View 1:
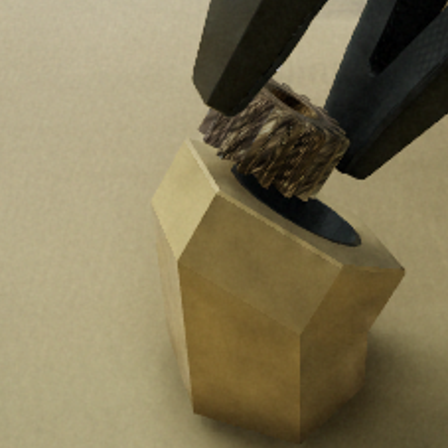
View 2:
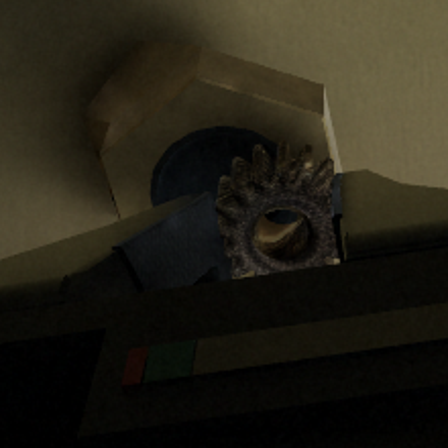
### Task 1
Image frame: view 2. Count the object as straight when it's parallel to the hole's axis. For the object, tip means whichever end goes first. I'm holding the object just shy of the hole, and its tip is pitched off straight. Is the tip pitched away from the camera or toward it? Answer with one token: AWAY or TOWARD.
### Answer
AWAY
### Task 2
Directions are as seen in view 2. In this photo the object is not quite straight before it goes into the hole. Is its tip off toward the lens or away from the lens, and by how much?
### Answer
Away from the lens, 4°
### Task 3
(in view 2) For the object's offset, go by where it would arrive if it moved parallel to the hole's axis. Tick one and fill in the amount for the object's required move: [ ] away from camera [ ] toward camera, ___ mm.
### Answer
Away from camera, 1.3 mm
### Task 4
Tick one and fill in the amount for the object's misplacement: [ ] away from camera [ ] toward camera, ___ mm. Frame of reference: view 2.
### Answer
Toward camera, 1.3 mm
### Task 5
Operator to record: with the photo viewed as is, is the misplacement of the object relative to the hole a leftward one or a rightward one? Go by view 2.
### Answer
Rightward
